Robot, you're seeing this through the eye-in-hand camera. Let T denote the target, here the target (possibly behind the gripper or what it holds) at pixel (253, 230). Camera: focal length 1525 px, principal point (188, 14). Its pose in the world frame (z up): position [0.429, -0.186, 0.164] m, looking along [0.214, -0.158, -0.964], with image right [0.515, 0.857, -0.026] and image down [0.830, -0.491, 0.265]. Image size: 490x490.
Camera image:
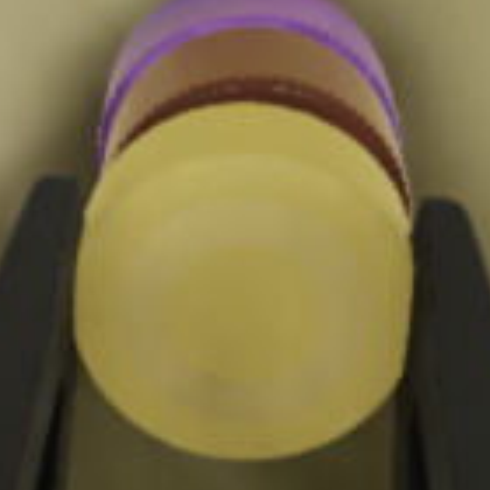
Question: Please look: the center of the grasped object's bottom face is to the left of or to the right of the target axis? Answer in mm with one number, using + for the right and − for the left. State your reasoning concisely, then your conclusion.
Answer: Leading end at (245, 255), target at (253, 230)
Gap along the axis ≈ 4.3 mm
Pushed straight on, it lands at (245, 235)
Its miss has a component of 8.5 px to the left
Scale that way ≈ 10.96 px/mm
Offset = 8.5 / 10.96 = 0.8 mm
Answer: -0.8

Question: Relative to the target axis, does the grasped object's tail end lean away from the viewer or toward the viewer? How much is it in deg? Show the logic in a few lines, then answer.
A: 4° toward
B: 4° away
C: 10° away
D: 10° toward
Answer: If it were straight, the grasped object would be seen about 24° from end-on
It's seen about 28° from end-on
Its tail end leans 28 - 24 = 4° away from the viewer, so its leading end points toward the viewer
Answer: B

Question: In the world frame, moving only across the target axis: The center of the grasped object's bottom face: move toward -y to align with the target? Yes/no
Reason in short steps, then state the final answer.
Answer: Move to the right ≈ 0.8 mm, along [0.48, 0.88, 0.00]
Move away from the viewer ≈ -0.5 mm, along [0.88, -0.48, 0.00]
y: 0.8 × 0.88 + -0.5 × -0.48 = 0.9 mm
Answer: No

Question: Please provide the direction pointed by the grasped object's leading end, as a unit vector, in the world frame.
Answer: [-0.04, 0.05, -1.00]

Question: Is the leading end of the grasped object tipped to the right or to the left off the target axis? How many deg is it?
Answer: 1° right

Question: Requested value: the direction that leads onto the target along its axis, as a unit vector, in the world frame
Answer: [0.00, 0.00, -1.00]

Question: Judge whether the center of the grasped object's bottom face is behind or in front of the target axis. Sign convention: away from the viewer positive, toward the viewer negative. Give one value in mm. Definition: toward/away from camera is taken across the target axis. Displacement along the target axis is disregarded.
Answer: 0.5

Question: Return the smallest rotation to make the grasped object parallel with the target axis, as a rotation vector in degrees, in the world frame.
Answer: [-3, -2, 0]
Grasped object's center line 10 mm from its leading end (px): (243, 312)
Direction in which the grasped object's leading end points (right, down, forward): [0.05, -0.32, 0.95]
